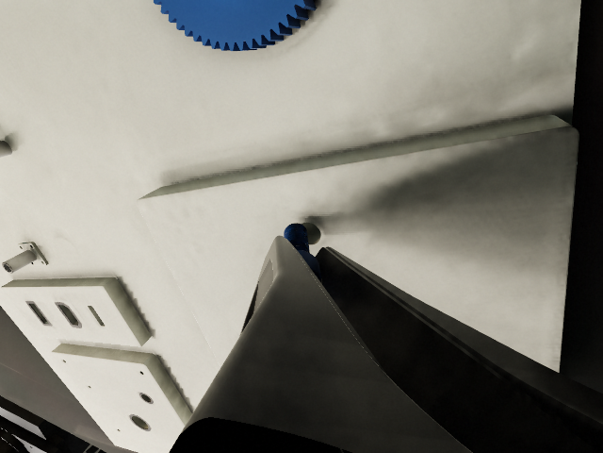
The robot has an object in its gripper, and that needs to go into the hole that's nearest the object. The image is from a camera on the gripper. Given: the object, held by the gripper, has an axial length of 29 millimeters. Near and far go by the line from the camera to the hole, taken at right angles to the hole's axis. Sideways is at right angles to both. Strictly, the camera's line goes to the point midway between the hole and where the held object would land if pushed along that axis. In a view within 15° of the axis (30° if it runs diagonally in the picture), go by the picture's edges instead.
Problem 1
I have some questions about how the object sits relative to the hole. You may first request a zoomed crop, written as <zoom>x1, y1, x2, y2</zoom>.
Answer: <zoom>240, 180, 340, 280</zoom>
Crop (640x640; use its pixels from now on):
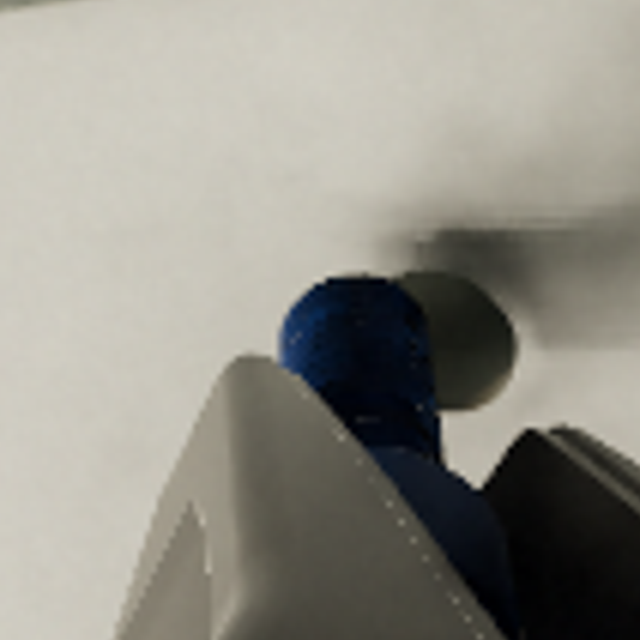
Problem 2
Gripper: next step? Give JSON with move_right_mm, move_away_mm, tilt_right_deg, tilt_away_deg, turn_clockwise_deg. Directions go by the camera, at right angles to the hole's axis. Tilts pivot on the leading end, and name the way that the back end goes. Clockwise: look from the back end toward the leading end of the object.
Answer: {"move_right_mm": 4.1, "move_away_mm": -0.1, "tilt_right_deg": -19, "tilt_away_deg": 12, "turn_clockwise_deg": 0}
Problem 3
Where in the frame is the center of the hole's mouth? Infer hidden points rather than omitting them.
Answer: [438, 342]
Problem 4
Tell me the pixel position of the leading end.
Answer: [353, 335]
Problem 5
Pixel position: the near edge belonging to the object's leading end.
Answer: [387, 275]
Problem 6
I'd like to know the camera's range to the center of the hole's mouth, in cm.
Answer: 11.4 cm
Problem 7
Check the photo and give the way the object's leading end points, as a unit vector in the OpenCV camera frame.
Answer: [-0.05, -0.48, 0.87]
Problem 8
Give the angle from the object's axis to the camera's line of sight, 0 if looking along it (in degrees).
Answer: 30°
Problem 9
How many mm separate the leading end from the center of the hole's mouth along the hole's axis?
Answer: 4 mm
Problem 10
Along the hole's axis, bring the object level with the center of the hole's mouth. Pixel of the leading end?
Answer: [376, 302]
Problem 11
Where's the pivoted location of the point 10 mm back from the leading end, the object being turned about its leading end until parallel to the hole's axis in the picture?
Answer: [284, 431]
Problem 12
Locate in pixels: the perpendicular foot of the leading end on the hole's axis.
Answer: [417, 376]
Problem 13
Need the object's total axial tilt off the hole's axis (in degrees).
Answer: 22°
